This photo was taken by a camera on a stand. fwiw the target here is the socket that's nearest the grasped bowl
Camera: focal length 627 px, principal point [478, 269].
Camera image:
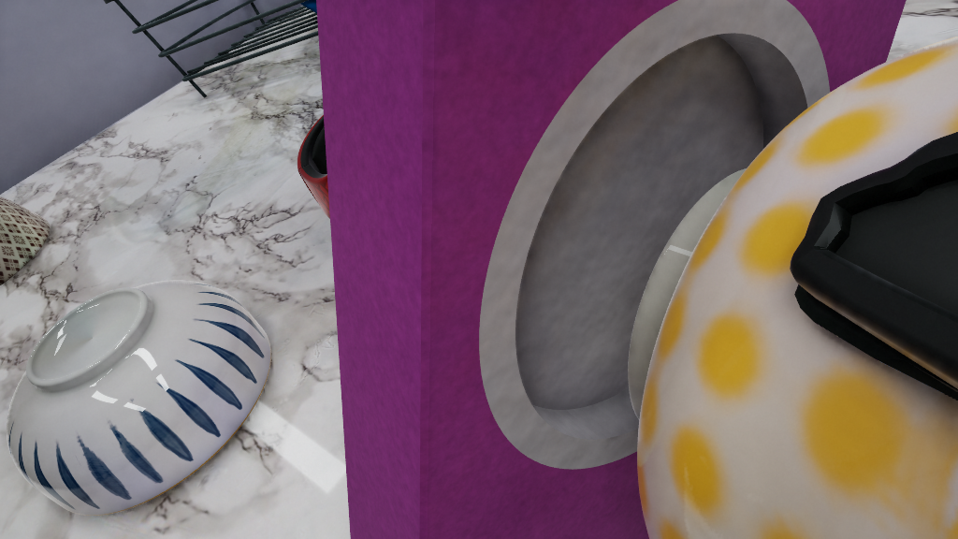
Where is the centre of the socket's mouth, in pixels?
[682, 258]
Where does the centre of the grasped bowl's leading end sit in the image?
[715, 305]
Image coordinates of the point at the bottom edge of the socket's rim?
[584, 439]
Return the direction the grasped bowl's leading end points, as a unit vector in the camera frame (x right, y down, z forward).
[-0.63, -0.32, 0.71]
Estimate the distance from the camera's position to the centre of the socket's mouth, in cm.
12.0 cm
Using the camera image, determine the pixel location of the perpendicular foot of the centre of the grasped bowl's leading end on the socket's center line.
[701, 267]
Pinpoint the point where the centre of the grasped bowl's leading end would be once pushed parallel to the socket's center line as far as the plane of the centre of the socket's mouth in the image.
[697, 296]
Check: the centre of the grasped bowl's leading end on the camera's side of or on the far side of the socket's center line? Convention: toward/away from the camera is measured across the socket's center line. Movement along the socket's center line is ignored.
far side
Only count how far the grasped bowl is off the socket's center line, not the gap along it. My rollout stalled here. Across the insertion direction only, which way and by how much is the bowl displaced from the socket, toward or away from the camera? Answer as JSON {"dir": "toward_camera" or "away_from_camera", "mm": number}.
{"dir": "away_from_camera", "mm": 11.6}
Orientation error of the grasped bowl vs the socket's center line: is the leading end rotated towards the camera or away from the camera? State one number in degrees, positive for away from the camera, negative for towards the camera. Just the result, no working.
-1.8
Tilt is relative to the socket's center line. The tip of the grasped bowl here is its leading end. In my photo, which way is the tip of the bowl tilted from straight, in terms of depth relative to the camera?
Toward the camera
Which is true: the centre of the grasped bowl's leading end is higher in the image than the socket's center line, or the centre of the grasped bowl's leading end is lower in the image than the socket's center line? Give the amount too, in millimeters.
5.2 mm lower
